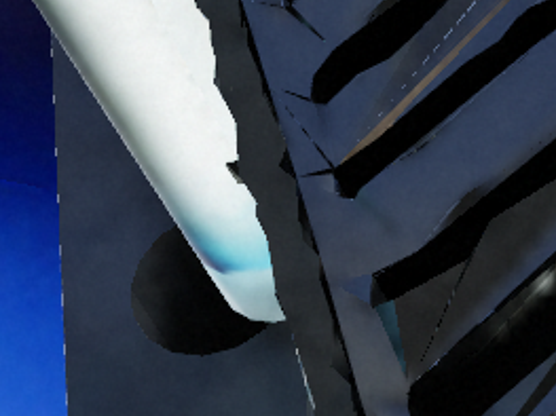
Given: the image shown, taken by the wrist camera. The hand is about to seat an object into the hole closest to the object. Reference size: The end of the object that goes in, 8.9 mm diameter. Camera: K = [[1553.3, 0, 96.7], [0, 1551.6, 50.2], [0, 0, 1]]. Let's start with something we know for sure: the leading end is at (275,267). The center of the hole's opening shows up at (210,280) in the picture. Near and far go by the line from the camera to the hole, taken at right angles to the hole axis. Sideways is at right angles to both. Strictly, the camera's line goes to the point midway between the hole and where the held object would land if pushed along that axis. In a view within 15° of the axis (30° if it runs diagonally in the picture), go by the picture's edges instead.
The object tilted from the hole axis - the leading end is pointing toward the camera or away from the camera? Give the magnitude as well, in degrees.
away, 5°
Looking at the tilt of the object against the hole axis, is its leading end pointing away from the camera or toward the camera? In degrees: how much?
away, 5°
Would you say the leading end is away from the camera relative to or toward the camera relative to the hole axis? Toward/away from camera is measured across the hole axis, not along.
toward
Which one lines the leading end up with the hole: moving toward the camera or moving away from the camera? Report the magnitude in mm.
away, 3.9 mm
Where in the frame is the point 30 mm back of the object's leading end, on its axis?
(144,37)
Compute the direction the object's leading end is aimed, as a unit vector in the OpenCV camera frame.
[0.35, 0.57, 0.74]
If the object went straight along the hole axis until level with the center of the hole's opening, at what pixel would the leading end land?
(285,286)
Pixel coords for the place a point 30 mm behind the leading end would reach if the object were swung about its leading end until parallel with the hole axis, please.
(138,6)
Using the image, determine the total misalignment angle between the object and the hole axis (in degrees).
5°
